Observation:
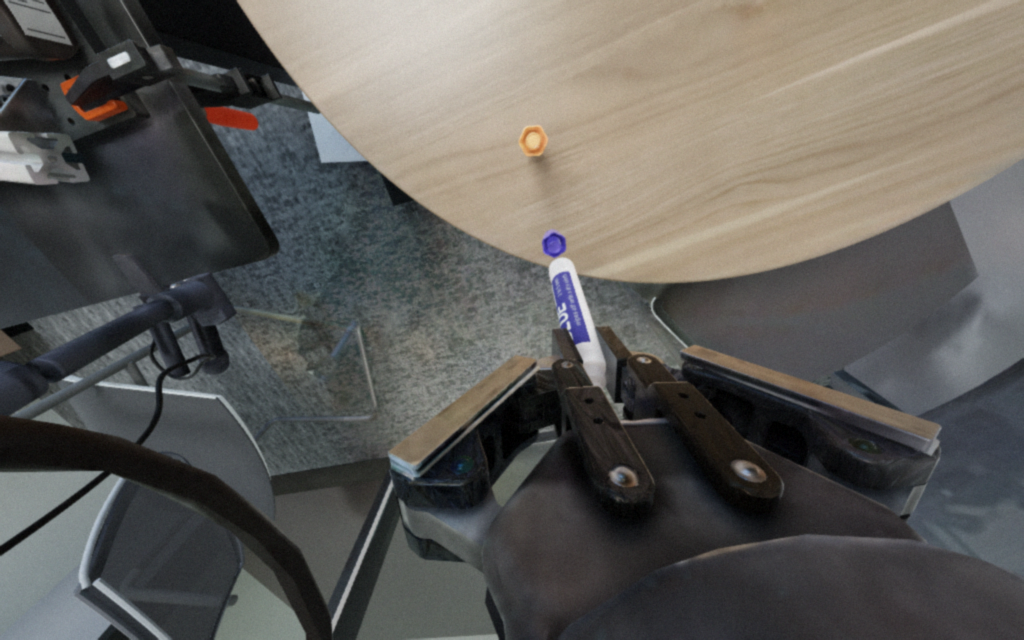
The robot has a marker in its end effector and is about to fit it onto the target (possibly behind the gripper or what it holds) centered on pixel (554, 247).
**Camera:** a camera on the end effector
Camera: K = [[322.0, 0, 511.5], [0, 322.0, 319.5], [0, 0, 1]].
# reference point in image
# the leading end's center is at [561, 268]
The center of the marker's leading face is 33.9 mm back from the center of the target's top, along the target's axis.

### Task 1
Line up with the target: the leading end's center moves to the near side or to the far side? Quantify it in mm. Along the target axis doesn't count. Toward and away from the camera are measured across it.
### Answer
6 mm to the near side
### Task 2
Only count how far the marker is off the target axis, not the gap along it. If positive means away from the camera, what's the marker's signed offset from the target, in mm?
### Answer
+6 mm
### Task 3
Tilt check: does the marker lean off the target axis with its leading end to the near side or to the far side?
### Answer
near side
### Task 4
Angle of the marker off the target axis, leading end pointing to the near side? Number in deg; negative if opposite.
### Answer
14
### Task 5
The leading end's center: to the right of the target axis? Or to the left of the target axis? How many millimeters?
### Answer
1 mm right
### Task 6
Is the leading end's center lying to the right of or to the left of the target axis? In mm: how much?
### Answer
1 mm right
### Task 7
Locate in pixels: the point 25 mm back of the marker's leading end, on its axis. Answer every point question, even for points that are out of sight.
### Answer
[567, 289]
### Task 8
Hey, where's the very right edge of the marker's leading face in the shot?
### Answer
[573, 264]
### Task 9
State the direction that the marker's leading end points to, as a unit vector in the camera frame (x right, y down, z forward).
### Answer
[-0.03, -0.65, 0.76]
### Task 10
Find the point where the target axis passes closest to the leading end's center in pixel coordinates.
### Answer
[558, 260]
